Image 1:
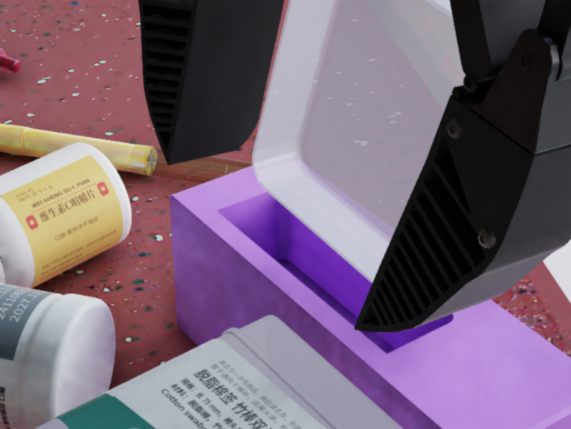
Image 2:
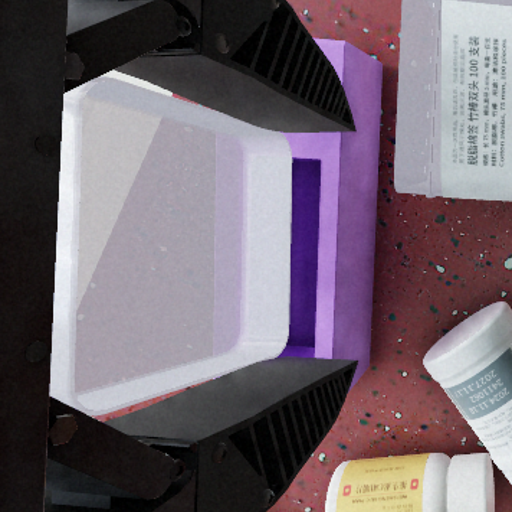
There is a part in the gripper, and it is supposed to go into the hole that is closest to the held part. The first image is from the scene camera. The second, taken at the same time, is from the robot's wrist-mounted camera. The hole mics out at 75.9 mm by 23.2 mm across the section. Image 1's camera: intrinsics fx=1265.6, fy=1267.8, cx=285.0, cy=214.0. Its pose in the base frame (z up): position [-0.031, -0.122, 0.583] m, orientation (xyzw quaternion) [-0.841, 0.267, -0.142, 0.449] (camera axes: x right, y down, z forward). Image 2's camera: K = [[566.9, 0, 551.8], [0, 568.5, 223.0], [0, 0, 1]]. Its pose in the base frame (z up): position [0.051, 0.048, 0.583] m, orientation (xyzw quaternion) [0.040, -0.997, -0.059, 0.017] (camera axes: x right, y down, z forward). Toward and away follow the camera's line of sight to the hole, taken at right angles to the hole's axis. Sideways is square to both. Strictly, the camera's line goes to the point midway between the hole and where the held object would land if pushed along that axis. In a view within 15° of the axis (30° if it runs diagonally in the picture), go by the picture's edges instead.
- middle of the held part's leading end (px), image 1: (356, 240)
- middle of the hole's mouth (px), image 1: (330, 261)
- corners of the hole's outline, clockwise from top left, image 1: (216, 210), (283, 184), (459, 318), (386, 353)
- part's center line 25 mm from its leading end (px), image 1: (381, 159)
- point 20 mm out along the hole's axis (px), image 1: (332, 198)
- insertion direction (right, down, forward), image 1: [0.00, 0.83, 0.56]
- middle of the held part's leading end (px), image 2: (266, 244)
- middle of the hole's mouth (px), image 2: (283, 266)
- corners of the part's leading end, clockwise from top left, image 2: (244, 147), (292, 146), (289, 343), (240, 341)
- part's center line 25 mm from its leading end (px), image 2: (210, 244)
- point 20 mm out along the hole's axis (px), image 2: (255, 278)
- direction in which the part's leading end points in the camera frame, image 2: [0.13, 0.04, 0.99]
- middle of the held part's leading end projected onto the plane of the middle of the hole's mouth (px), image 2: (282, 238)
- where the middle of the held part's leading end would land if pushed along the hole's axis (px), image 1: (355, 278)
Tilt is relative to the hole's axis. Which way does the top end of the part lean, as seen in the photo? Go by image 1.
Right
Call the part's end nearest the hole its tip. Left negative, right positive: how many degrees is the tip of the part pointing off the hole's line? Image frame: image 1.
-13°
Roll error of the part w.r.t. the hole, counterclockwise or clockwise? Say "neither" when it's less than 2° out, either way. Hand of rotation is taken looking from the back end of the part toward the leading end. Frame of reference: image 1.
counterclockwise
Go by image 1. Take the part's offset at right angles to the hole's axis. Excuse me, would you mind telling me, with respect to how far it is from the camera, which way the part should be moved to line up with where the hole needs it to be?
Farther from the camera
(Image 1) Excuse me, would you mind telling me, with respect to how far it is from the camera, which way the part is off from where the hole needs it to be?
Too near the camera
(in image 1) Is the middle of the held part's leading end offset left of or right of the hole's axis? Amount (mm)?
6.5 mm right
